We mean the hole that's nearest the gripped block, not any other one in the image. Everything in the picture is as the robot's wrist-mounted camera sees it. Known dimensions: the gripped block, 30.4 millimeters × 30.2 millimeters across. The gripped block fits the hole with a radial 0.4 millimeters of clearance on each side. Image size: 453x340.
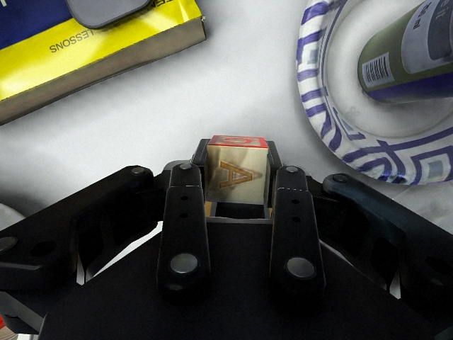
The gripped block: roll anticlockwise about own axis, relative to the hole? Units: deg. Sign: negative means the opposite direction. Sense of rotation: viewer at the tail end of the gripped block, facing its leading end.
-1
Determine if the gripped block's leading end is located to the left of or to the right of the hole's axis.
Left
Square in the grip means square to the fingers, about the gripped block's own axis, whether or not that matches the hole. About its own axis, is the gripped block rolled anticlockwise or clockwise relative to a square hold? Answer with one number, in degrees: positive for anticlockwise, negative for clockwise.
-2
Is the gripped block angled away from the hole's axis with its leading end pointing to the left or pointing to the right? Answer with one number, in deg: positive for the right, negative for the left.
+1
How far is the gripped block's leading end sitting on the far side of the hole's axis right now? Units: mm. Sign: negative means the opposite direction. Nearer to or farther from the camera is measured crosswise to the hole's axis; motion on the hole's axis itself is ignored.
-2.3
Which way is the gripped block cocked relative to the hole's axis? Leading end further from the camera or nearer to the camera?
Nearer
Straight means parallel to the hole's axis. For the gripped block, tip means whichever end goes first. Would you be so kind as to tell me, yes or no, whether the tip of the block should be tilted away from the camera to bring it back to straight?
Yes
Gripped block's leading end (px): [235, 193]
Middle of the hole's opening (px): [240, 218]
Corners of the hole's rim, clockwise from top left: [217, 200], [263, 203], [267, 238], [212, 234]
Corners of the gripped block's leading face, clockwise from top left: [211, 182], [260, 185], [263, 205], [205, 201]
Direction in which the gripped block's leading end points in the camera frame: [-0.04, 0.96, 0.29]
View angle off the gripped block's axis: 69°
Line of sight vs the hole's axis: 48°
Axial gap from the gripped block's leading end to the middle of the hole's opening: 20.7 mm
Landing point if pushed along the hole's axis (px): [233, 220]
